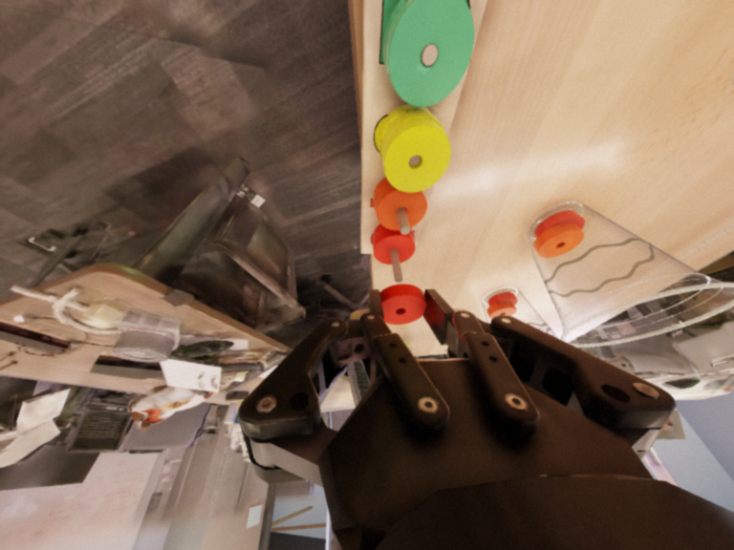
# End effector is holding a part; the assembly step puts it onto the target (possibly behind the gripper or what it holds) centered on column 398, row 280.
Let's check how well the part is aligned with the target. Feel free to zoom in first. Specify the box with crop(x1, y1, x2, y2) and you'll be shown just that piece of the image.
crop(350, 230, 450, 330)
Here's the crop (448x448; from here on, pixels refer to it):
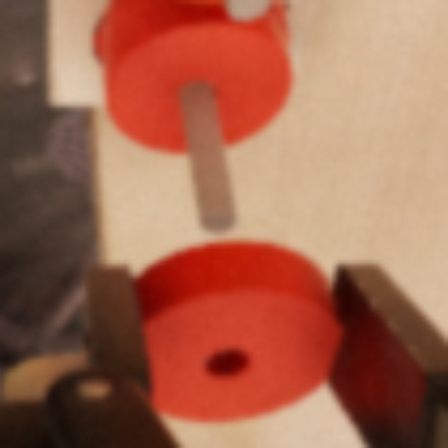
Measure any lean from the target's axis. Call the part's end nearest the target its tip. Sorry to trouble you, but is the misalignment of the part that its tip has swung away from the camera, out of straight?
Yes
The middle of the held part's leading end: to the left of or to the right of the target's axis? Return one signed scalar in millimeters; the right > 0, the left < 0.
-2.3
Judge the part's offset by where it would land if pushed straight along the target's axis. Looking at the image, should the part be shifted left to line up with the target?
No
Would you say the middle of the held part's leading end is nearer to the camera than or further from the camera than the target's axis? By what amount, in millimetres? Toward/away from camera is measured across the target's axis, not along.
further, 2.3 mm
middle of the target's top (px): [219, 223]
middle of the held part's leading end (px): [221, 312]
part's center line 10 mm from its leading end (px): [231, 361]
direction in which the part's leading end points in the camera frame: [-0.05, -0.72, 0.70]
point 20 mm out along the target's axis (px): [237, 322]
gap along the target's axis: 16.4 mm
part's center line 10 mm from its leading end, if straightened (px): [230, 365]
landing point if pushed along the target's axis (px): [207, 233]
